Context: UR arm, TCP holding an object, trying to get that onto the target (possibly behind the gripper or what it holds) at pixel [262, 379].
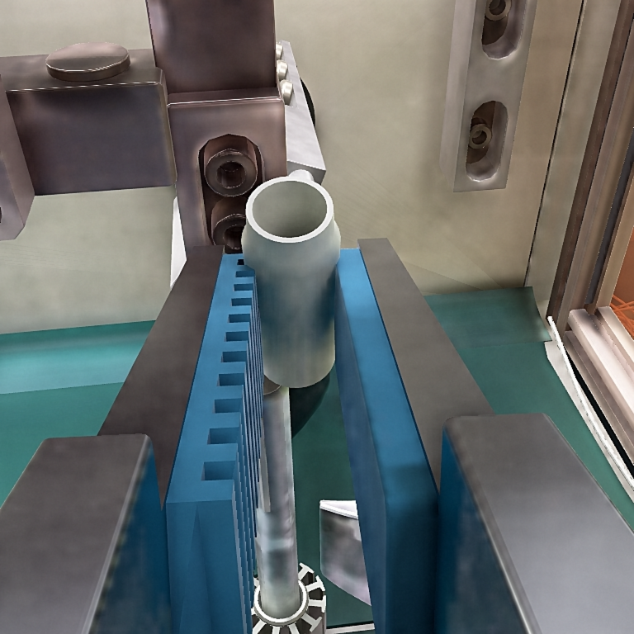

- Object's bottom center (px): [296, 354]
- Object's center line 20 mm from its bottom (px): [292, 268]
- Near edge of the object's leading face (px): [299, 389]
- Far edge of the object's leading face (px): [293, 321]
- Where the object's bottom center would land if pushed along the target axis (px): [297, 376]
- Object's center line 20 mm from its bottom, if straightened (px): [291, 233]
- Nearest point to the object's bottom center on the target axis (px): [260, 357]
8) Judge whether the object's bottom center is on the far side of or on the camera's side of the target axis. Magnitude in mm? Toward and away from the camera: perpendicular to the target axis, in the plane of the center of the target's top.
0.2 mm to the far side
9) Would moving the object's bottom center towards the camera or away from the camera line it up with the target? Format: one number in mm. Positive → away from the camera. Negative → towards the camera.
-0.2
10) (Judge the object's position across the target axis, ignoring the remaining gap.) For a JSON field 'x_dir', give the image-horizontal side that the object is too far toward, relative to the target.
right
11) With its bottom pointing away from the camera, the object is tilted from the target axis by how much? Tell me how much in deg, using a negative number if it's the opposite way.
17.5
